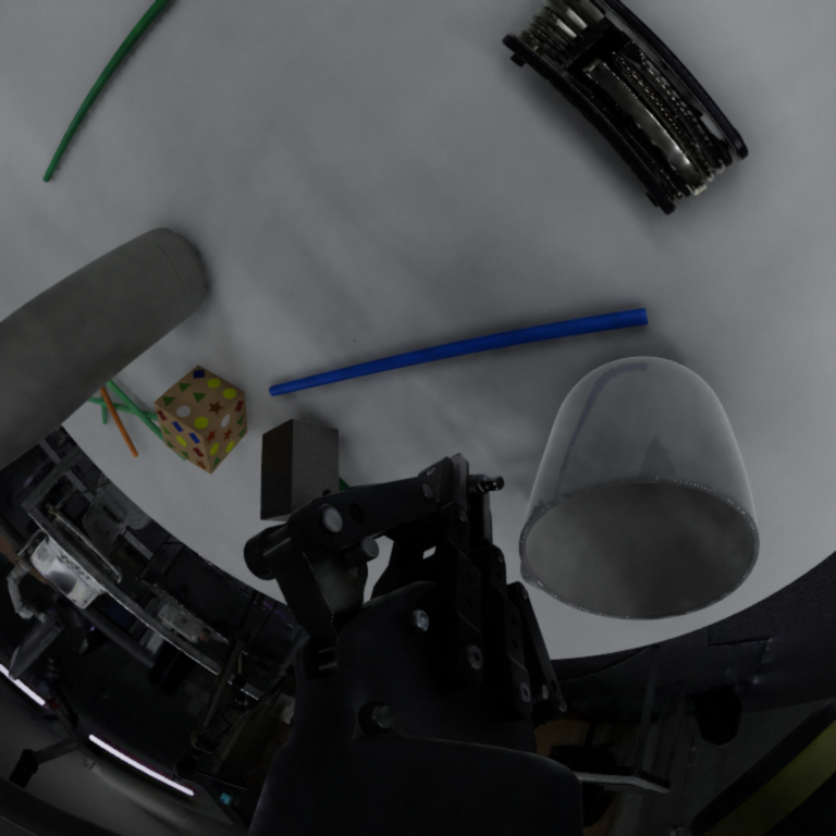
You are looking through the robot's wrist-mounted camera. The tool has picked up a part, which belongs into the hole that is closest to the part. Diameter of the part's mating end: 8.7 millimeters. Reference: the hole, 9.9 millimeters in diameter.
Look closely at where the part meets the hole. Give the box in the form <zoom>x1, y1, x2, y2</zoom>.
<zoom>260, 430, 370, 540</zoom>
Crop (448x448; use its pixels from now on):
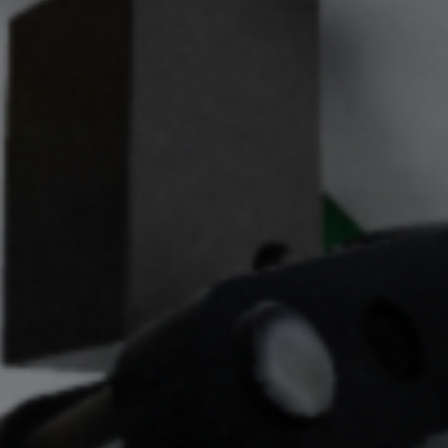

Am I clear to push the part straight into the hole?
No. Swing the part's back end 5 degrees toward the top of the picture and 13 degrees to the far side, pivoting on its leading end. Move the part 2 mm to the far side. Then push it straight in.

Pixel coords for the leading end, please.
(334,256)

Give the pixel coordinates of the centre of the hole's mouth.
(277,271)

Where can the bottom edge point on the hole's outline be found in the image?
(284,300)

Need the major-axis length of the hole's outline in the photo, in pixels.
60 px

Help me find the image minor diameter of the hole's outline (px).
47 px

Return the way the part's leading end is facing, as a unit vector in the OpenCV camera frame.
[-0.59, 0.17, 0.79]

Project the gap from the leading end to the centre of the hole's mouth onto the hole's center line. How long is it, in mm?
18 mm

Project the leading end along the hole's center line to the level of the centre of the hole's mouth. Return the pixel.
(267,272)
